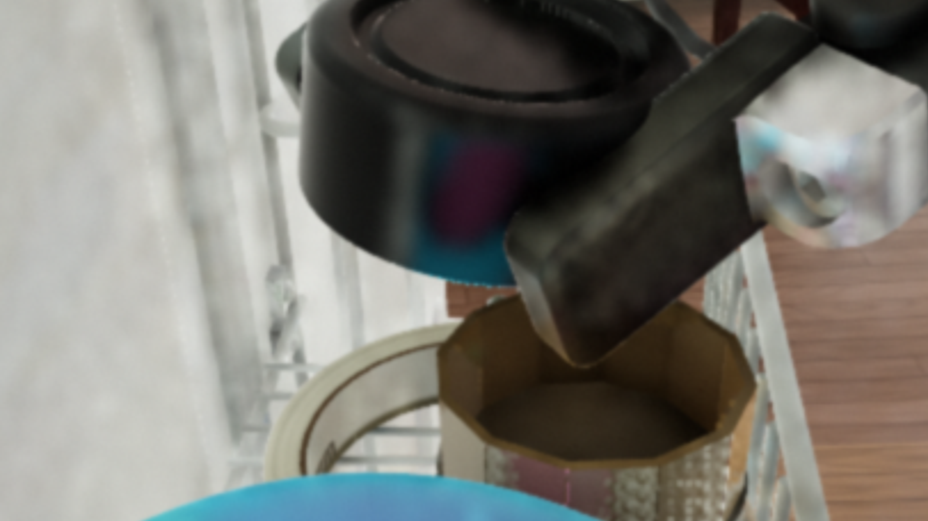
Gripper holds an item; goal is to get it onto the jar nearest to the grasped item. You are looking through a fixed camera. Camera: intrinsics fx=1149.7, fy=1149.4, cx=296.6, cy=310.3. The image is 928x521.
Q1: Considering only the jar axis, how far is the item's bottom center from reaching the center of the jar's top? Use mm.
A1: 20 mm

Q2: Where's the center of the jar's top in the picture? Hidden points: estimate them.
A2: [591, 366]

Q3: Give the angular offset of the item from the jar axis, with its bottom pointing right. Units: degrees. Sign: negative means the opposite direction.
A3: -11

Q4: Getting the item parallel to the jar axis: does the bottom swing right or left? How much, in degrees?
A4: right, 11°

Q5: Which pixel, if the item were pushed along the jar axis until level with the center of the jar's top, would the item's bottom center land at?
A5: [479, 313]

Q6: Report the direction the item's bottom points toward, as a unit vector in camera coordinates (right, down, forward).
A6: [-0.05, 0.79, 0.61]

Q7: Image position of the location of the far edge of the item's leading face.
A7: [481, 101]

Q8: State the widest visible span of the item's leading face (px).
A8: 362 px

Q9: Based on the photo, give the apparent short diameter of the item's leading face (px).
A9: 182 px

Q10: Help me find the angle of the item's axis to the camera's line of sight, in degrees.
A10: 60°

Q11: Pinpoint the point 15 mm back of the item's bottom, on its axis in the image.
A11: [494, 70]

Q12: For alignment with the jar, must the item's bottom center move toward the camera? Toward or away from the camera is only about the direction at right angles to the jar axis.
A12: yes

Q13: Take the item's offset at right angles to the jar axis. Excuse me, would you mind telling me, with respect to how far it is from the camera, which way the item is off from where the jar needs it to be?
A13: Too far from the camera

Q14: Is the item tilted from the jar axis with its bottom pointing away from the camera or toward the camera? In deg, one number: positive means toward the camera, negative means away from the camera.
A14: -2

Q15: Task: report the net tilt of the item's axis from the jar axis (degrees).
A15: 11°
